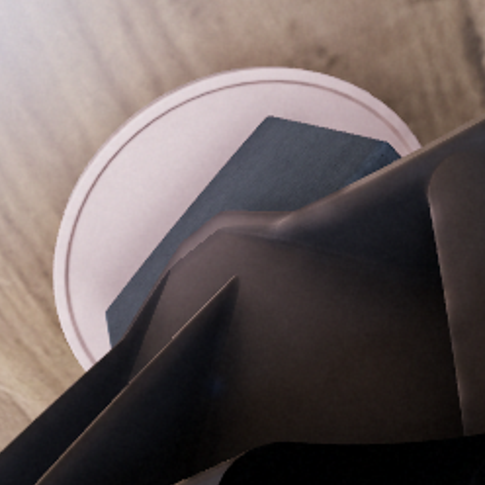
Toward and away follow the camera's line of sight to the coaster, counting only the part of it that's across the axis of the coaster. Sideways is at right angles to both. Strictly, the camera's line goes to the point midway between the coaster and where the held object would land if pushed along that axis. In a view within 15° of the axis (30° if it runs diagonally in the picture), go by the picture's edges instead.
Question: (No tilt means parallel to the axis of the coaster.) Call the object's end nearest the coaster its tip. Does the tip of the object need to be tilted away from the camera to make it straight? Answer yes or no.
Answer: no
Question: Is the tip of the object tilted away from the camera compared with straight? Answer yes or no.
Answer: yes
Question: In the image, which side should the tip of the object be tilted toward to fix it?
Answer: Right
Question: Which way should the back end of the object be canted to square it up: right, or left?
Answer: It should be canted left.
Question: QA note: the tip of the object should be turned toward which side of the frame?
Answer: Right
